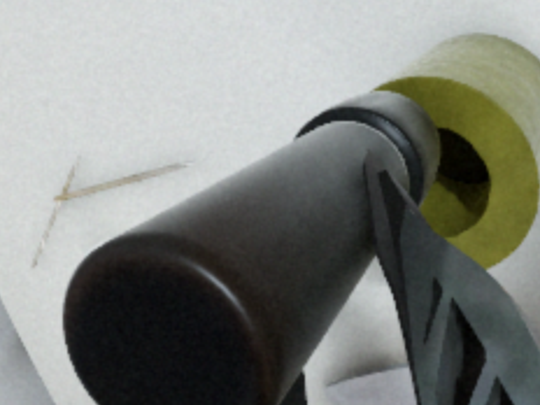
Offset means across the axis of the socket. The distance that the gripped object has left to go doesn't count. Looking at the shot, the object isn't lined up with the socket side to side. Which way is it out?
Left
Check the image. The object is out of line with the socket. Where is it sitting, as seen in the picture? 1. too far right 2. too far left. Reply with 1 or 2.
2
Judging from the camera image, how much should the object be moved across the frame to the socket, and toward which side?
11.8 mm toward the right
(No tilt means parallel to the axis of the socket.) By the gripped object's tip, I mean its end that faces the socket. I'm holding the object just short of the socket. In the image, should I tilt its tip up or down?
Up
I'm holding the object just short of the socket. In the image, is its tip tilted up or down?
Down
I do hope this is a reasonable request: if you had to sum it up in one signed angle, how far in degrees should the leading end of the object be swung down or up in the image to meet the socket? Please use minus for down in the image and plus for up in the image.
+10°
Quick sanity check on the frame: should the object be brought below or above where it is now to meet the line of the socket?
Below
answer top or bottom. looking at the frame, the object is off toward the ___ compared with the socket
top
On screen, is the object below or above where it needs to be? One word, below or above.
above
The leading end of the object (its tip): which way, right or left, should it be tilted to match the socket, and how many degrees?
Right, 9°
